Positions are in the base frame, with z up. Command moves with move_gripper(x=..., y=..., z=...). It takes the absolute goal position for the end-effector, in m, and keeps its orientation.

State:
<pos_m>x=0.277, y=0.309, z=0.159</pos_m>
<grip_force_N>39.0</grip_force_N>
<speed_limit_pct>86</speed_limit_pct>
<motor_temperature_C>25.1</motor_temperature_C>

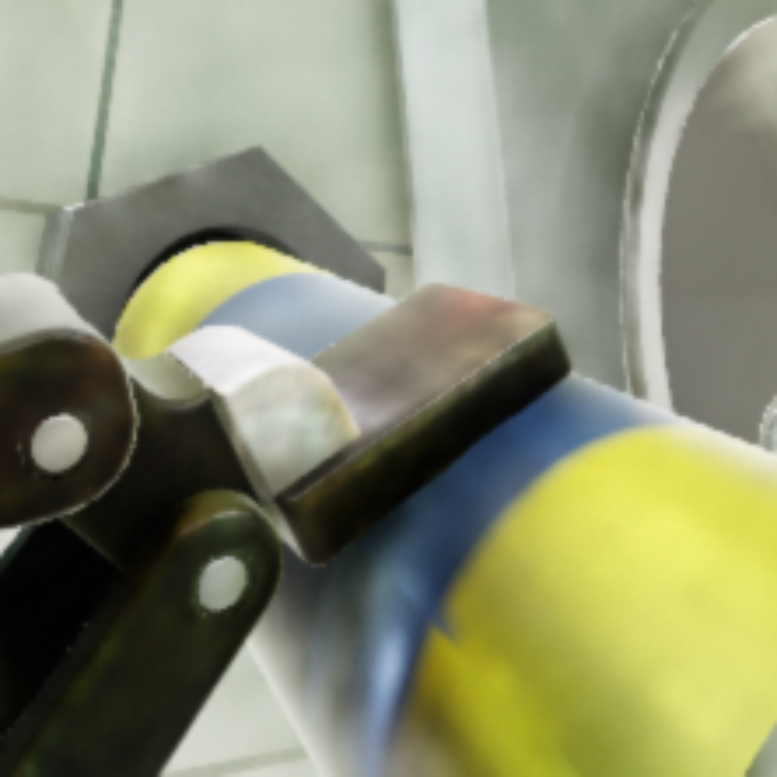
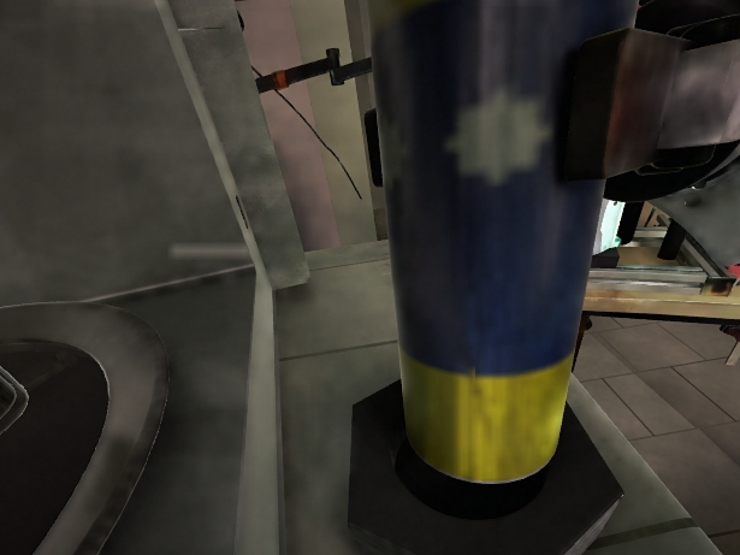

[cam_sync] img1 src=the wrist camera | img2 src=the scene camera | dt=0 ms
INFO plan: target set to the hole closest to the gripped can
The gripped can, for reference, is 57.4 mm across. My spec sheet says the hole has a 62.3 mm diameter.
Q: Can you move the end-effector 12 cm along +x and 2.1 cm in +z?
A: move_gripper(x=0.397, y=0.309, z=0.180)
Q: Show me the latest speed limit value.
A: 86%
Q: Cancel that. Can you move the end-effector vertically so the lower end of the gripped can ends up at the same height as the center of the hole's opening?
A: move_gripper(x=0.277, y=0.309, z=0.153)
